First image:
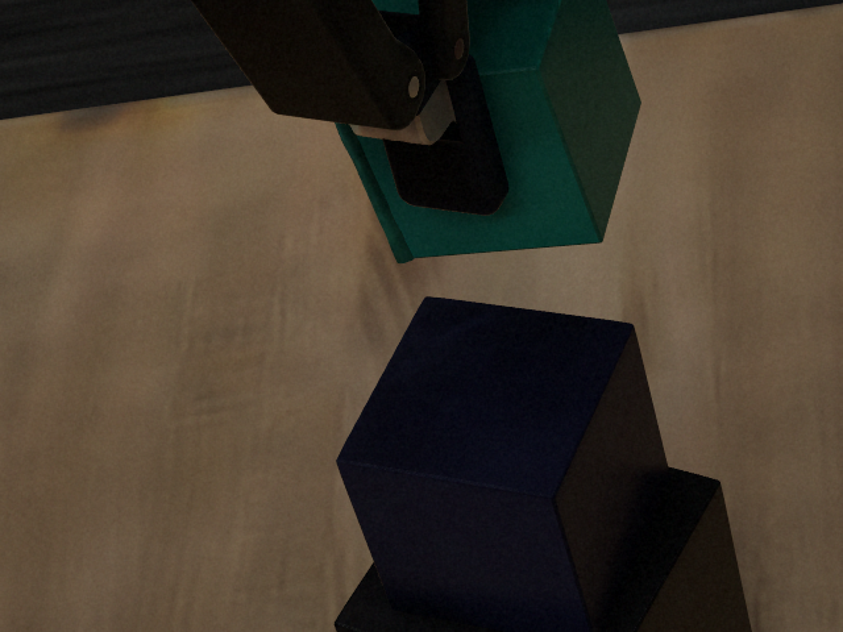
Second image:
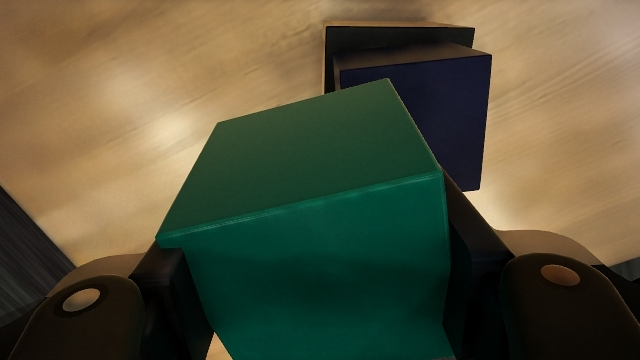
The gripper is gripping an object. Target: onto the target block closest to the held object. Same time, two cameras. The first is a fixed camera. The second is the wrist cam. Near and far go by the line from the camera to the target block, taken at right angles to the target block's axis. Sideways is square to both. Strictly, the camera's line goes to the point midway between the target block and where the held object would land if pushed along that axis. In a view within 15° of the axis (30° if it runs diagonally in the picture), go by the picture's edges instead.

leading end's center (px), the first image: (519, 182)
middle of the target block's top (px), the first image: (485, 390)
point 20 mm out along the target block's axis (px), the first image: (465, 323)
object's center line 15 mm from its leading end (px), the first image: (497, 127)
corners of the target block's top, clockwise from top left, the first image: (423, 293), (636, 321), (553, 498), (332, 461)
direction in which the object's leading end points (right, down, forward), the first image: [0.32, 0.72, 0.62]
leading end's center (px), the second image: (324, 175)
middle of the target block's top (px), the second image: (415, 135)
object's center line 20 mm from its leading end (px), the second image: (326, 220)
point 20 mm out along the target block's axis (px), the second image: (431, 156)
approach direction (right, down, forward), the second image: [-0.02, -0.43, 0.90]
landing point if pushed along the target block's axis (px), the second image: (321, 140)
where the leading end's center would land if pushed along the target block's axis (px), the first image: (546, 282)
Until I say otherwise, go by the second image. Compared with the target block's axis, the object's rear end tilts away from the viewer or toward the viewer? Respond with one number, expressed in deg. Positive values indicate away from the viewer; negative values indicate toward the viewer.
6.0
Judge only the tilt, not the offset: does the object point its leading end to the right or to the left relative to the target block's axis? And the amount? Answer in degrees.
2.7 degrees right
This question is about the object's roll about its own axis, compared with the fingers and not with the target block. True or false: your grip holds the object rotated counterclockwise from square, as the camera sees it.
True
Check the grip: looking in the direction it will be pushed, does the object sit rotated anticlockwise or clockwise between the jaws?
It sits rotated anticlockwise between the jaws.
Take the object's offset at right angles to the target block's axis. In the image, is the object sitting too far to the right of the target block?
No
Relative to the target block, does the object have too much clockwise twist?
No.
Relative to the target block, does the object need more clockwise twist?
Yes.
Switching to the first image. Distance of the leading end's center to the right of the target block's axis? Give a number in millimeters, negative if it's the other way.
18.7
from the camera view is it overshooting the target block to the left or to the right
to the right
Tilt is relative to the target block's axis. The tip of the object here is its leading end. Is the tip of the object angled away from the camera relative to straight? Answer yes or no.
no
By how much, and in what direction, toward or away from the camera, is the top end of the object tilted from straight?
4.1° away from the camera
